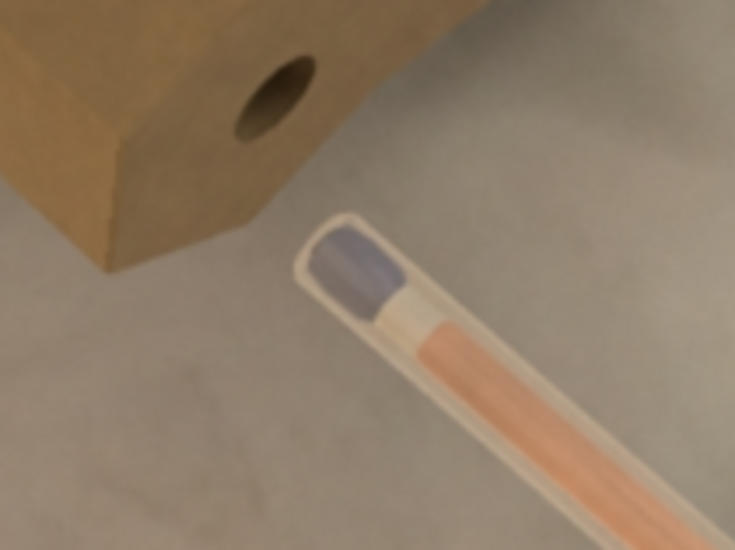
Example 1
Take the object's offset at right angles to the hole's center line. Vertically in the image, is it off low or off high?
Low
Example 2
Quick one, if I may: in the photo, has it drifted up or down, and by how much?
Down, 6.6 mm
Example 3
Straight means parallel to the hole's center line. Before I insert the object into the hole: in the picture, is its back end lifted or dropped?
Lifted
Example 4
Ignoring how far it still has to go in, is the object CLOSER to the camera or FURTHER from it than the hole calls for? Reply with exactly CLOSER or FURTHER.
FURTHER
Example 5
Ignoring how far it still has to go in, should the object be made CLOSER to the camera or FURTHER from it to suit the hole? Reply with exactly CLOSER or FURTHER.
CLOSER
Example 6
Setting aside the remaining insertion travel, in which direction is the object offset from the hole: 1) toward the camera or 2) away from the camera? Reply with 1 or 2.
2
